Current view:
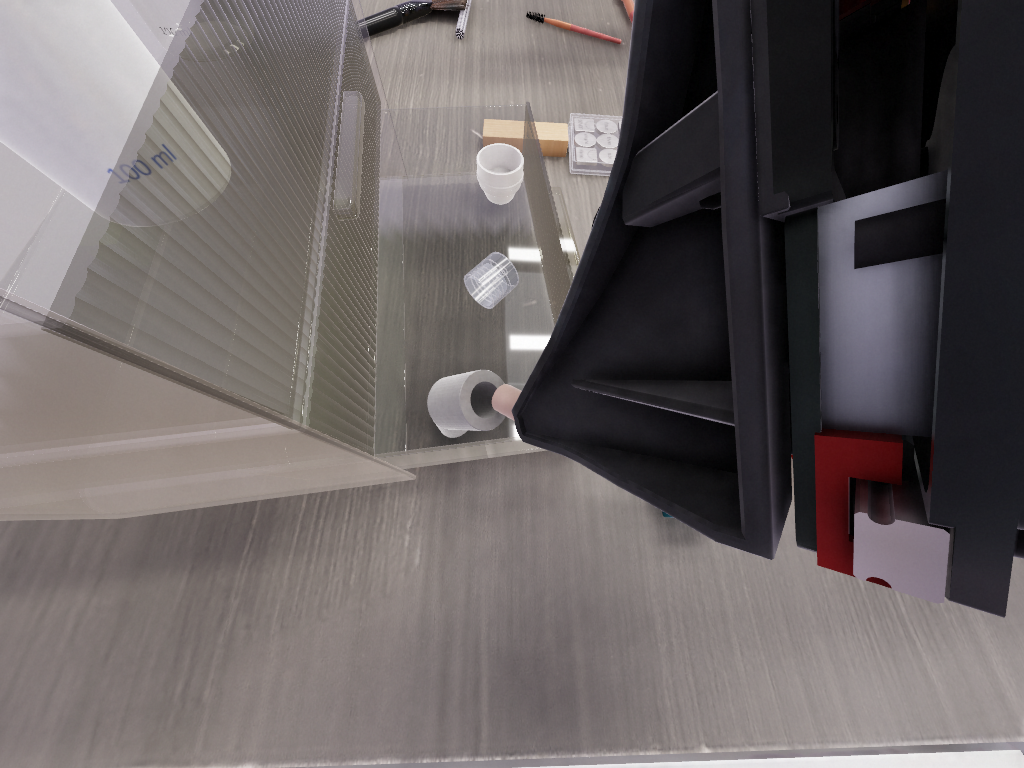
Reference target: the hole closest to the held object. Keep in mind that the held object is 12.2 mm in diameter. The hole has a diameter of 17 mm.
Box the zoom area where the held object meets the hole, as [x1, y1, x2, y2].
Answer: [440, 360, 540, 460]
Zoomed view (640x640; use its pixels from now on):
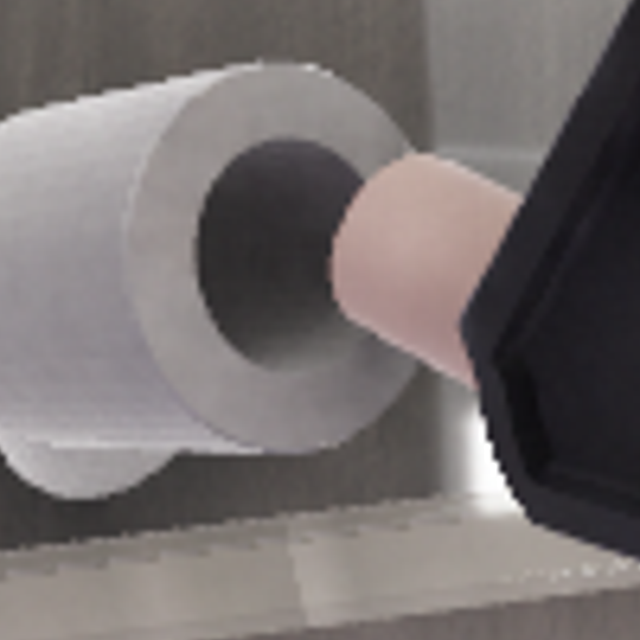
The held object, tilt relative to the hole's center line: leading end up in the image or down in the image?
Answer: up
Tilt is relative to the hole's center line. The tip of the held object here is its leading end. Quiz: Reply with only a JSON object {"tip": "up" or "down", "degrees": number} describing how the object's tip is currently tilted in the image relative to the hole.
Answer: {"tip": "up", "degrees": 25}
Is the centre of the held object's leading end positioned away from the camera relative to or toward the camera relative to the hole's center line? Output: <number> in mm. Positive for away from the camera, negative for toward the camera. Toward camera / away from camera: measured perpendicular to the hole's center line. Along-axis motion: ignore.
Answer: -0.8
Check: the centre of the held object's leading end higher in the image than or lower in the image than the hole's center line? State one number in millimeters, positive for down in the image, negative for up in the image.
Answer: -0.4
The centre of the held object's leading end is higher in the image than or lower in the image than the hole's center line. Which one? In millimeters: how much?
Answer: 0.4 mm higher
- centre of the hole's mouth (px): (295, 255)
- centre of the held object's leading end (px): (400, 240)
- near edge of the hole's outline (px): (195, 264)
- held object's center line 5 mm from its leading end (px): (452, 268)
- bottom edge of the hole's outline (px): (305, 374)
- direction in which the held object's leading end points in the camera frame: [-0.70, -0.33, 0.63]
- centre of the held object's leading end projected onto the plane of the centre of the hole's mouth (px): (286, 251)
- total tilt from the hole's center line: 25°
